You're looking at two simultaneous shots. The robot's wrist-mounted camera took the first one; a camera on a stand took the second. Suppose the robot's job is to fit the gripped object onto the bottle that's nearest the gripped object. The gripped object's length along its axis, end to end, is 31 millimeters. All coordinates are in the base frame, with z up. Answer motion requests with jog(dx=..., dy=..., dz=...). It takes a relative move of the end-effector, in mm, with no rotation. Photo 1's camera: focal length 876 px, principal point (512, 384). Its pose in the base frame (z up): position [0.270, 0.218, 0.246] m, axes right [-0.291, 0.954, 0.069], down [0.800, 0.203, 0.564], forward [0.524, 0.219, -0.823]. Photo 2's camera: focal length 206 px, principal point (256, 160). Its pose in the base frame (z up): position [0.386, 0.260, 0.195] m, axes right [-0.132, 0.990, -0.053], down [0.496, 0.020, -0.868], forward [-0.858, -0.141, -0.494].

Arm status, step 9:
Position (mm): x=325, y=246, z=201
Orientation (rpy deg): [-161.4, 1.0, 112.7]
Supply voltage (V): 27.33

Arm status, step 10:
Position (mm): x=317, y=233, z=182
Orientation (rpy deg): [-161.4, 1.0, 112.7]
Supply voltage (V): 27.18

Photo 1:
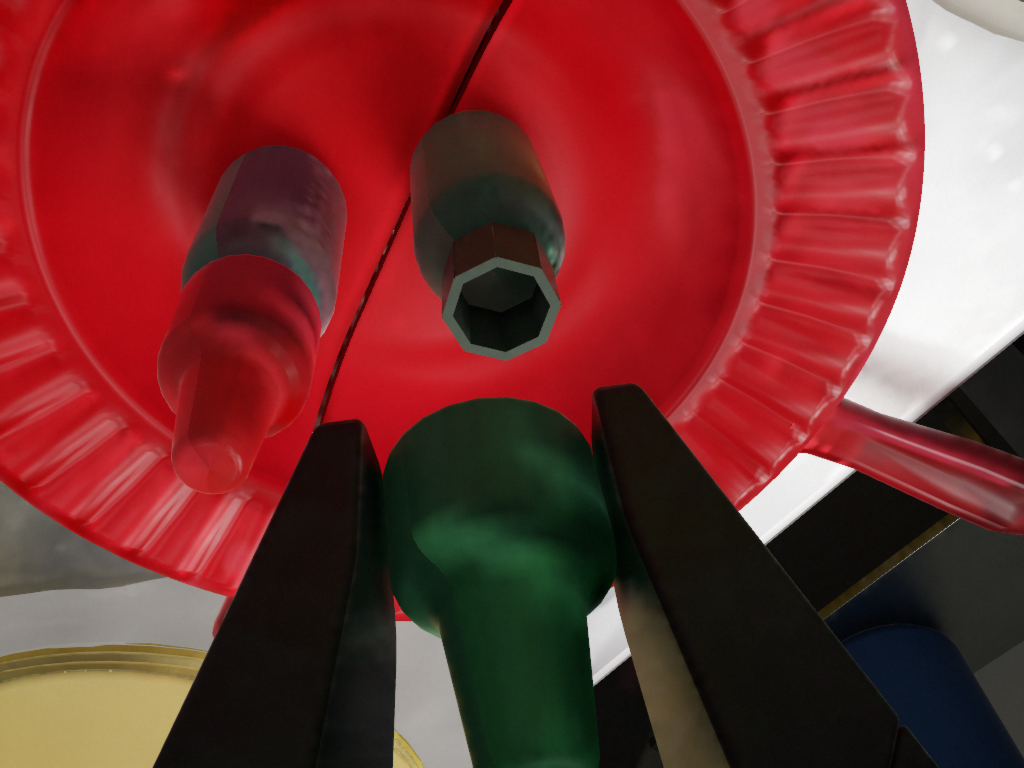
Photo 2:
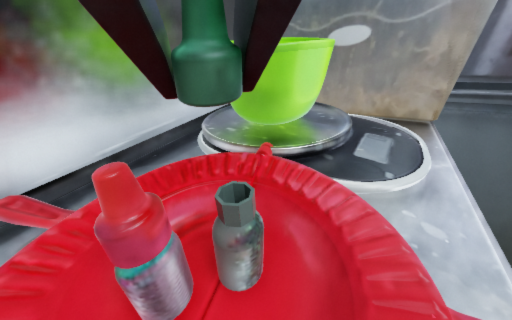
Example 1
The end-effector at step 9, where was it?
x=325, y=246, z=201
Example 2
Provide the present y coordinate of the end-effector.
233 mm
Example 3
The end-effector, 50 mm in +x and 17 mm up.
jog(dx=50, dy=0, dz=17)
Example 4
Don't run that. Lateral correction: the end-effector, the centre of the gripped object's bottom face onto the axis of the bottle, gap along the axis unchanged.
jog(dx=2, dy=4, dz=0)
